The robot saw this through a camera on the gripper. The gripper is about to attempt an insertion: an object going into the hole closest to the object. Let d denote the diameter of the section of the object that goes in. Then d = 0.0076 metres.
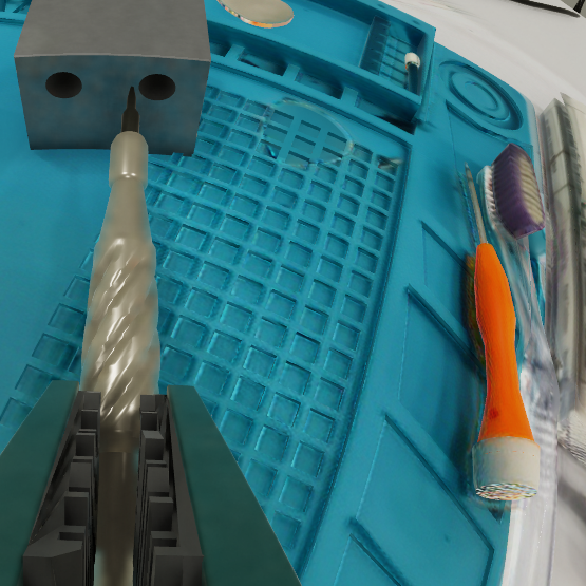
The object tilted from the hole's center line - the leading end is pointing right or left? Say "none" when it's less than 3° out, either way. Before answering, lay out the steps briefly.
Leading end at (132, 87)
50 mm back along its center line: (124, 269)
If it were straight, that would be at (123, 261)
The difference has a component of 1.0 px right
At about 5.68 px/mm, that's 1.0 / 5.68 = 0.2 mm
Its tail end leans asin(0.2 / 50) = 0° that way
Answer: none

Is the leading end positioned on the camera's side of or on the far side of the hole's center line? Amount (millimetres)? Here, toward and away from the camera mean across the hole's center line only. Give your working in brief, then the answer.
Leading end at (132, 87), hole at (157, 87)
Gap along the axis ≈ 3.0 mm
Pushed straight in, it lands at (132, 79)
Its miss has a component of 6.8 px towards the camera
Scale that way ≈ 3.19 px/mm
Offset = 6.8 / 3.19 = 2.1 mm
Answer: camera's side, 2.1 mm

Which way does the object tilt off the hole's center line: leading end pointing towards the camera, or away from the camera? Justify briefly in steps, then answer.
Leading end at (132, 87)
50 mm back along its center line: (124, 269)
If it were straight, that would be at (123, 261)
The difference has a component of 8.1 px away from the camera
At about 3.02 px/mm, that's 8.1 / 3.02 = 2.7 mm
Its tail end leans asin(2.7 / 50) = 3° that way, so its leading end points towards the camera
Answer: towards

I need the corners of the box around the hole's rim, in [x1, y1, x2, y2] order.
[138, 73, 175, 100]

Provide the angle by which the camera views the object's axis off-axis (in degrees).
41°
